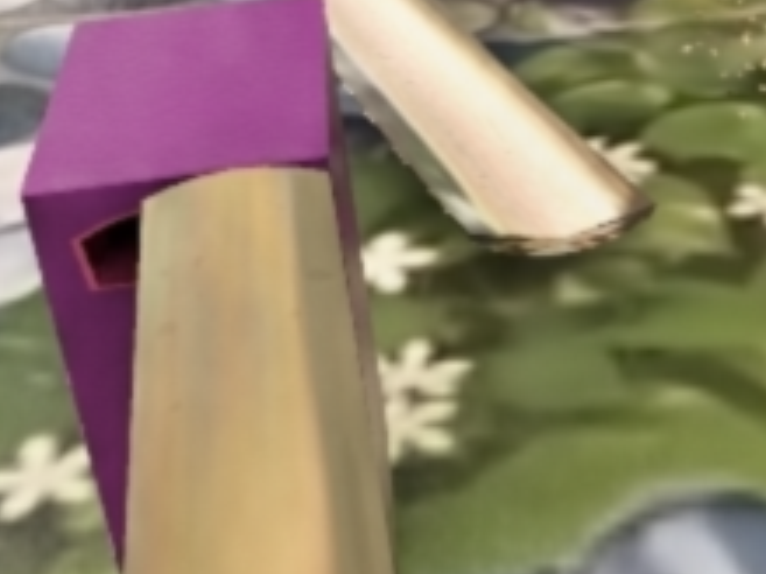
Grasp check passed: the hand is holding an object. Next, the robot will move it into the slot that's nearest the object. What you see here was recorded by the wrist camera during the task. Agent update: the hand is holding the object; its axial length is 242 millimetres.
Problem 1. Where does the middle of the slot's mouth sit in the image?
(184, 239)
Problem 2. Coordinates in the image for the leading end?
(237, 194)
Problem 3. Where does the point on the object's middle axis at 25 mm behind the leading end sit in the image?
(243, 308)
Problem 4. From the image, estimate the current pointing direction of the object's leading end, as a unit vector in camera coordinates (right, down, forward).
[-0.10, -0.49, 0.86]
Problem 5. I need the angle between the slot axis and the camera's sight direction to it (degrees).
29.6
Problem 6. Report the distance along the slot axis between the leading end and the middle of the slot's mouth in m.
0.0053 m
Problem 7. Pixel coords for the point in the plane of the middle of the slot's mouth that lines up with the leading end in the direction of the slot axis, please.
(239, 173)
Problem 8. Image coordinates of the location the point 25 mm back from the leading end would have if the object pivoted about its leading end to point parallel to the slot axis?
(229, 306)
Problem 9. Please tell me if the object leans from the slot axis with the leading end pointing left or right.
left
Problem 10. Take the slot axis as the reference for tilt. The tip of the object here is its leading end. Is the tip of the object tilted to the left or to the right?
The tip is tilted to the left.
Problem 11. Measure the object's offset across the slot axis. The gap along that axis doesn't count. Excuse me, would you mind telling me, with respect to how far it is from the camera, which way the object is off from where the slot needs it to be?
Too near the camera
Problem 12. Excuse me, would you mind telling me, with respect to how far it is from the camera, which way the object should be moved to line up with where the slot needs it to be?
Farther from the camera
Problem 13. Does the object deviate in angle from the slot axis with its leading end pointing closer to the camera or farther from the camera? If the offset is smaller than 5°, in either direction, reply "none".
none
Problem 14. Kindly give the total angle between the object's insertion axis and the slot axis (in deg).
3.5
